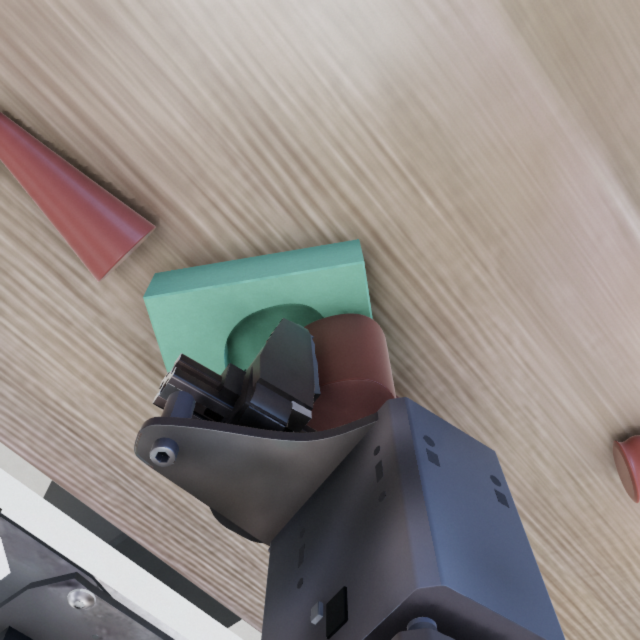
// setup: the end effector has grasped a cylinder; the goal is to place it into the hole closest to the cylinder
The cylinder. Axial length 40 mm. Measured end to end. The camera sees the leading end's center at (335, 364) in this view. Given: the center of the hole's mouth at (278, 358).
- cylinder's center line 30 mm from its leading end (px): (340, 417)
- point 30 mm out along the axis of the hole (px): (275, 411)
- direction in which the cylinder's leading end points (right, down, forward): [-0.02, -0.45, 0.89]
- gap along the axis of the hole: 1.8 mm
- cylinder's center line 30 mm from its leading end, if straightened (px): (340, 418)
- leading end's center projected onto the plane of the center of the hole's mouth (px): (335, 362)

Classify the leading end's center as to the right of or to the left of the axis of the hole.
right

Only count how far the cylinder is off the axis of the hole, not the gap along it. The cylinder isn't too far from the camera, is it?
Yes, it is.
